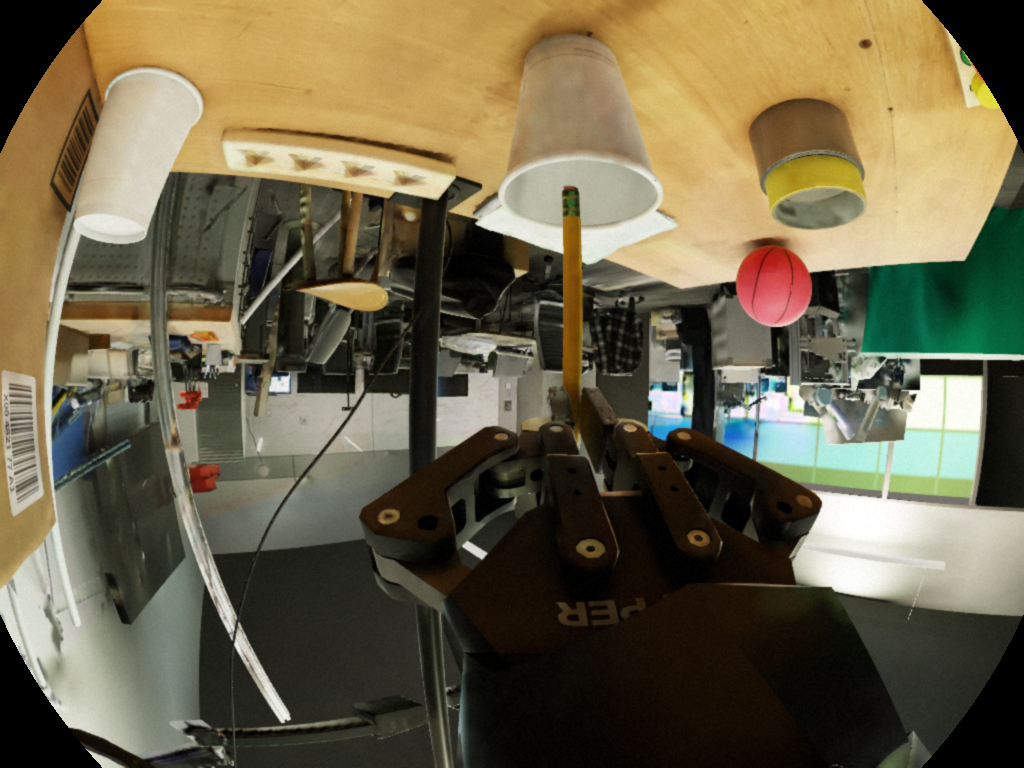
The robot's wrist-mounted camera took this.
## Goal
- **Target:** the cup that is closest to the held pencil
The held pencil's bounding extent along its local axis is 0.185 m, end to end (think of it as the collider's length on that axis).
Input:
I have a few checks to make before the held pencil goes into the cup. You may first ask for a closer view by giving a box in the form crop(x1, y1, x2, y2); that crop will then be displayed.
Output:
crop(380, 0, 770, 390)
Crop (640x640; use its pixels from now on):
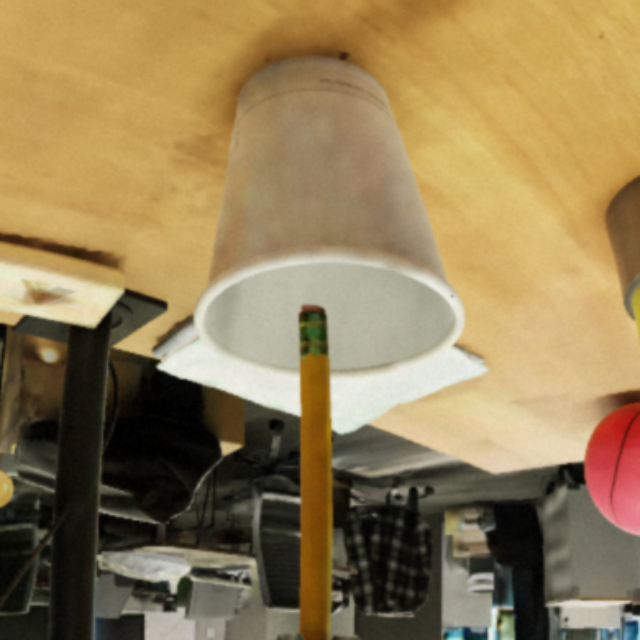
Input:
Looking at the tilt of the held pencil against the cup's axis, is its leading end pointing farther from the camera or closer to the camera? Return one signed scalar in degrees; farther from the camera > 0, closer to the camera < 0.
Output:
+1
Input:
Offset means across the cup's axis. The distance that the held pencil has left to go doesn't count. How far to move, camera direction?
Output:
17 mm away from the camera.
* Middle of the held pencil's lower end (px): (312,305)
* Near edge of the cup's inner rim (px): (328,263)
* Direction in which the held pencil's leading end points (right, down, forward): [0.02, -1.00, 0.01]
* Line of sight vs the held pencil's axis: 60 degrees
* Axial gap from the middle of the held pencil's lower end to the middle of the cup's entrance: 0 mm
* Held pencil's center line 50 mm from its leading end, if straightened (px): (316,460)
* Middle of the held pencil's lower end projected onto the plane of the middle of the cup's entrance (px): (312,305)
